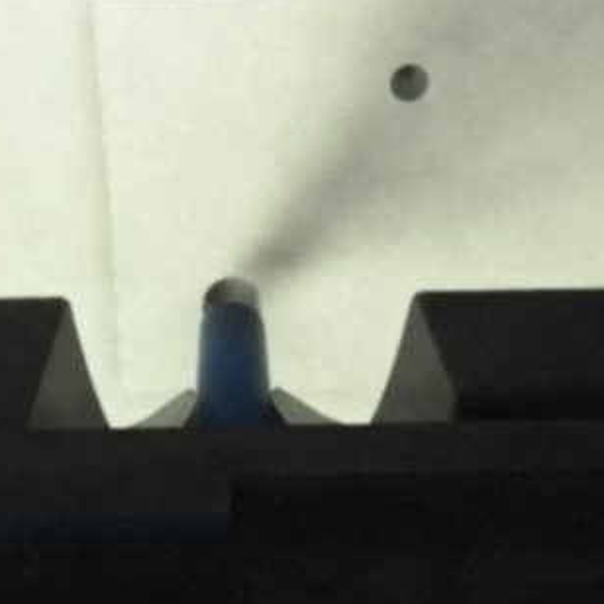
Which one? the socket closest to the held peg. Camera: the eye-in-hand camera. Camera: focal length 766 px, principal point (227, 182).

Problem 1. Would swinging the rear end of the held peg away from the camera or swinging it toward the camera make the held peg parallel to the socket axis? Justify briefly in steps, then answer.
If it were straight, the held peg would be seen about 29° from end-on
It's seen about 31° from end-on
Its rear end leans 31 - 29 = 2° away from the camera, so its leading end points toward the camera
=> toward
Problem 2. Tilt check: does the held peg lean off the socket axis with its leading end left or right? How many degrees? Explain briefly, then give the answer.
Leading end at (232, 329)
30 mm back along its center line: (233, 404)
If it were straight, that would be at (234, 401)
The difference has a component of 0.8 px left
At about 4.87 px/mm, that's 0.8 / 4.87 = 0.2 mm
Its rear end leans asin(0.2 / 30) = 0° that way
=> 0 degrees
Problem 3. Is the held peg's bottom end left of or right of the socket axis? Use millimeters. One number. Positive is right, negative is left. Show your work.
Leading end at (232, 329), socket at (231, 307)
Gap along the axis ≈ 15.2 mm
Pushed straight in, it lands at (231, 300)
Its miss has a component of 0.4 px right
Scale that way ≈ 3.82 px/mm
Offset = 0.4 / 3.82 = 0.1 mm
=> 0.1
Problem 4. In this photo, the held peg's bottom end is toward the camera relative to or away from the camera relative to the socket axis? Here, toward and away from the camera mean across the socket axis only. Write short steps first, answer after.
Leading end at (232, 329), socket at (231, 307)
Gap along the axis ≈ 15.2 mm
Pushed straight in, it lands at (231, 300)
Its miss has a component of 6.4 px toward the camera
Scale that way ≈ 3.44 px/mm
Offset = 6.4 / 3.44 = 1.9 mm
=> toward
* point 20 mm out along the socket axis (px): (232, 346)
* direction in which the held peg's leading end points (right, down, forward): [0.00, -0.34, 0.94]
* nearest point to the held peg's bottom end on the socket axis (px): (232, 336)
